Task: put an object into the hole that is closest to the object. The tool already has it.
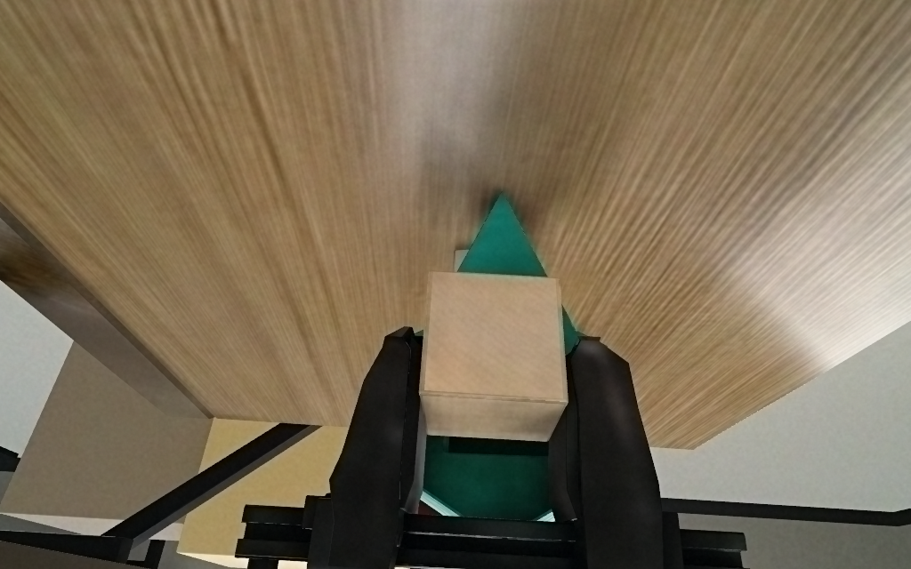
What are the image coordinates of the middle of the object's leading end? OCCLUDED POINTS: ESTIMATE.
(488, 382)

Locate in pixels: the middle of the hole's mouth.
(500, 401)

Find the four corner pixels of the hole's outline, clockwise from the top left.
(448, 352), (553, 354), (558, 456), (442, 452)

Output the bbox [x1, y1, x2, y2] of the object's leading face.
[424, 329, 549, 442]

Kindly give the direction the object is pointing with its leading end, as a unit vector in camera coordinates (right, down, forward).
[-0.01, 0.52, 0.85]

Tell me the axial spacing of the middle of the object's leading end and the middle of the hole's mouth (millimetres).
19.0

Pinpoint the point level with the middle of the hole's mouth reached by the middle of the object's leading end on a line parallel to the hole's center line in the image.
(489, 406)

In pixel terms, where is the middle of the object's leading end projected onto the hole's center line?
(500, 376)

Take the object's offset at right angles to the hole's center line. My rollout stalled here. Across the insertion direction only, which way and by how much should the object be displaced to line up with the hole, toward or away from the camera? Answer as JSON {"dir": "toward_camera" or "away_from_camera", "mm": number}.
{"dir": "away_from_camera", "mm": 1.6}

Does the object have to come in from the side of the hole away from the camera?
No

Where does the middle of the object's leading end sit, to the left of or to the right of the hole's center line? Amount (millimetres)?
3.2 mm left

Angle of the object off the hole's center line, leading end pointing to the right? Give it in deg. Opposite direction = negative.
-4

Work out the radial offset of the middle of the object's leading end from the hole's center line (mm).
3.6
